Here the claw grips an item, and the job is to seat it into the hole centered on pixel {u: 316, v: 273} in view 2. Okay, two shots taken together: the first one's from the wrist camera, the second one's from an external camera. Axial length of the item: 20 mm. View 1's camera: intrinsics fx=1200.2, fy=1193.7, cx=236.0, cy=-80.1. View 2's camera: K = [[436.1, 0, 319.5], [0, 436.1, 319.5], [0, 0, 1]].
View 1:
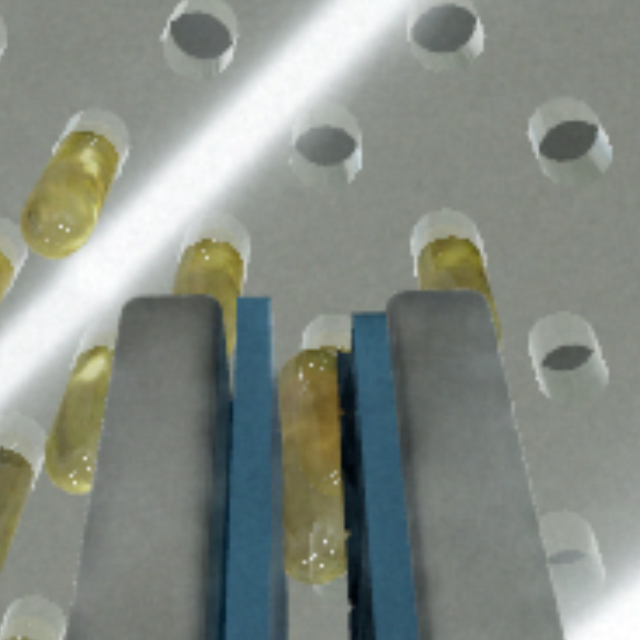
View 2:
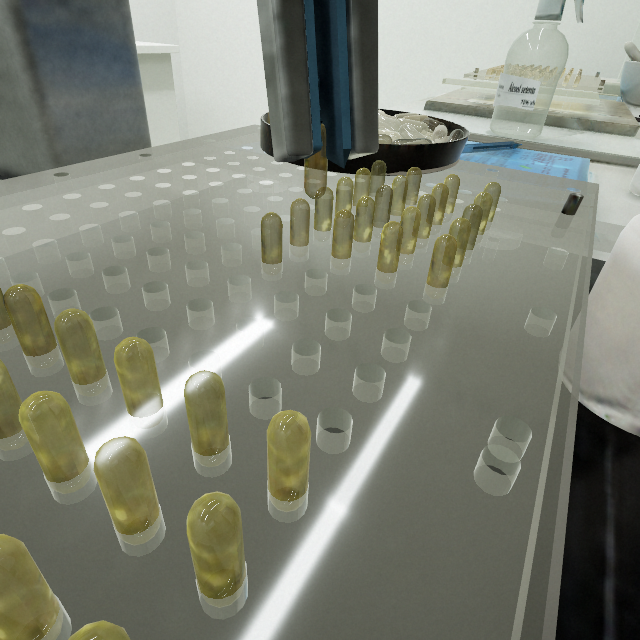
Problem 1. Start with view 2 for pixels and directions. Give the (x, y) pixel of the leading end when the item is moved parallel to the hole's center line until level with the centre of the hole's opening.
[312, 260]
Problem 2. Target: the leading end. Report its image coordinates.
[315, 198]
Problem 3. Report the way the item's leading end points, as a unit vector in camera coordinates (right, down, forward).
[-0.03, 0.86, 0.51]
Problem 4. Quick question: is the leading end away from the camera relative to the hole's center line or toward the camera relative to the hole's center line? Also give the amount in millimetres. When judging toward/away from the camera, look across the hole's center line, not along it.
8.5 mm away
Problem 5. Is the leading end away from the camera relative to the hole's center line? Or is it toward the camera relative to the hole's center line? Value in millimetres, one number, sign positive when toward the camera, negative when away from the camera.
-8.5
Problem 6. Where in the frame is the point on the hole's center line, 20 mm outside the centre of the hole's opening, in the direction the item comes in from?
[320, 205]
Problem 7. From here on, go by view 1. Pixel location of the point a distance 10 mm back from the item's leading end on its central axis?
[314, 458]
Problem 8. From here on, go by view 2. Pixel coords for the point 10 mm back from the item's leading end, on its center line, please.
[316, 161]
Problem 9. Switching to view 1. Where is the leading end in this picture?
[315, 365]
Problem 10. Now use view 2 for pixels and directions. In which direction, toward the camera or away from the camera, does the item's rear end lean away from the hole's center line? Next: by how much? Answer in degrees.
3.0° away
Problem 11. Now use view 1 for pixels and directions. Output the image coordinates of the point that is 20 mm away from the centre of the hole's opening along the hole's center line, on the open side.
[323, 270]
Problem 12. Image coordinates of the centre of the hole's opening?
[325, 158]
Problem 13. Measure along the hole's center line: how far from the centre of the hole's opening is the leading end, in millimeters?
18.8 mm
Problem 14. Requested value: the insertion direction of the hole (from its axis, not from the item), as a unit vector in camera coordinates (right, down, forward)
[0.08, -0.22, 0.97]
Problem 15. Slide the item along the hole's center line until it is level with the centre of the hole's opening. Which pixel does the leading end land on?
[319, 245]
